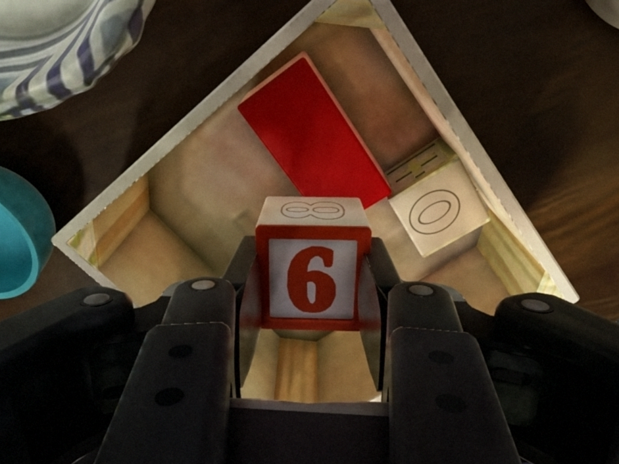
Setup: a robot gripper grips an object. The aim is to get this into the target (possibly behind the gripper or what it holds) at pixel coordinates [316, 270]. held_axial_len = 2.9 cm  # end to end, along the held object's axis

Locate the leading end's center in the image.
(311, 241)

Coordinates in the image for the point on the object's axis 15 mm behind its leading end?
(311, 259)

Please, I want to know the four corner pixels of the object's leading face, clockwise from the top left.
(265, 195), (360, 196), (355, 284), (267, 282)

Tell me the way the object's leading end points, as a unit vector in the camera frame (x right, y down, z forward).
[0.05, -0.36, 0.93]

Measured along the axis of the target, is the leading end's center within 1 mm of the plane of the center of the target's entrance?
no

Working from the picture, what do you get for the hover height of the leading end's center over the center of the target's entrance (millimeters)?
9.2

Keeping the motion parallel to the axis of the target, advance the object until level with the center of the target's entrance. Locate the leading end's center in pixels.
(312, 228)

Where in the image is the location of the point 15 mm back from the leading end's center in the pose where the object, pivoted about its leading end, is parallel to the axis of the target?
(311, 265)

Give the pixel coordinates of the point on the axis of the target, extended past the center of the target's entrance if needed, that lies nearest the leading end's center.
(316, 284)

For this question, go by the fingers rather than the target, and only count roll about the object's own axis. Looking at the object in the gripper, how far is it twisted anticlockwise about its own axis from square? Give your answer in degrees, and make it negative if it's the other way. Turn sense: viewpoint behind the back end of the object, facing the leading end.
0

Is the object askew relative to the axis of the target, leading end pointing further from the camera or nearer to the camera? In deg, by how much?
7° further

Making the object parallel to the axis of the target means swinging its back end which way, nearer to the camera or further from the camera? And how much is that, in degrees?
7° further

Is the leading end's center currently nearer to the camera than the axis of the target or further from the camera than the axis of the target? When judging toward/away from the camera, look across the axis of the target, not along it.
nearer

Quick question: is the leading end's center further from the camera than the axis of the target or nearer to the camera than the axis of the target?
nearer
